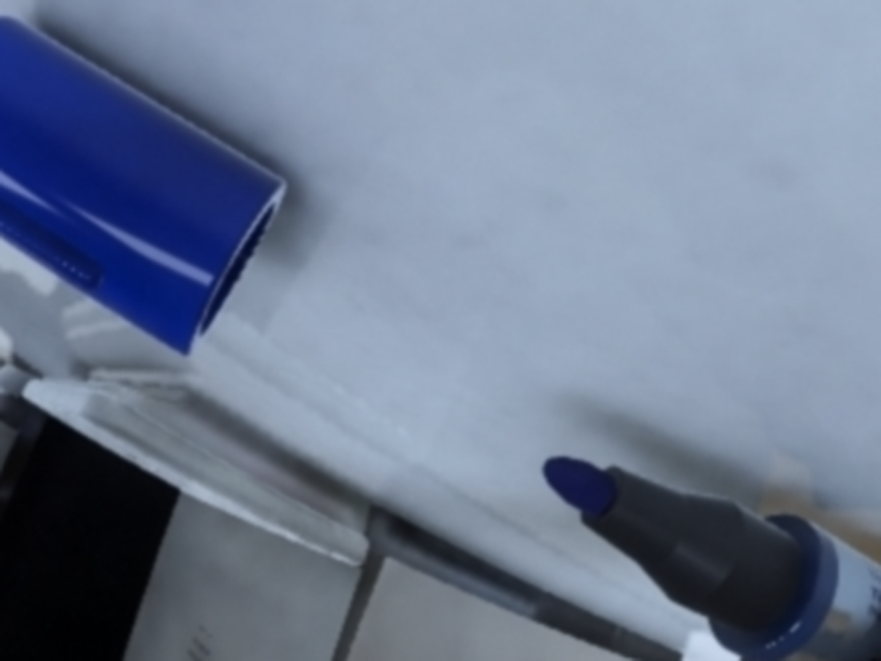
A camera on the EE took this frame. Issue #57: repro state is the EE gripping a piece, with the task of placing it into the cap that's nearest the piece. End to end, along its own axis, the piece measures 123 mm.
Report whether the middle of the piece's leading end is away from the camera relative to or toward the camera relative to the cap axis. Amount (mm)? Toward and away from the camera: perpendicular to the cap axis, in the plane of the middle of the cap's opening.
Can't tell exactly from this view: probably between 10.0 mm toward and 2.0 mm away. A closer look or another angle would help.
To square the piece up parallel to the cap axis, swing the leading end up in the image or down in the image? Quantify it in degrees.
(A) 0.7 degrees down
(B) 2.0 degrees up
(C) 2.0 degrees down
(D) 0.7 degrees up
C
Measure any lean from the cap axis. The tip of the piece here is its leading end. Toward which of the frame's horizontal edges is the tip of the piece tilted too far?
Toward the top edge
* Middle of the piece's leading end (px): (544, 463)
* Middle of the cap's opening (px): (236, 269)
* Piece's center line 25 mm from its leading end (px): (724, 563)
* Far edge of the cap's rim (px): (241, 273)
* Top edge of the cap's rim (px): (275, 202)
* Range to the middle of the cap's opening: 6.9 cm
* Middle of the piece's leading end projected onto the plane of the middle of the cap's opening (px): (224, 285)
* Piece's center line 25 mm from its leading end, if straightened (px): (727, 555)
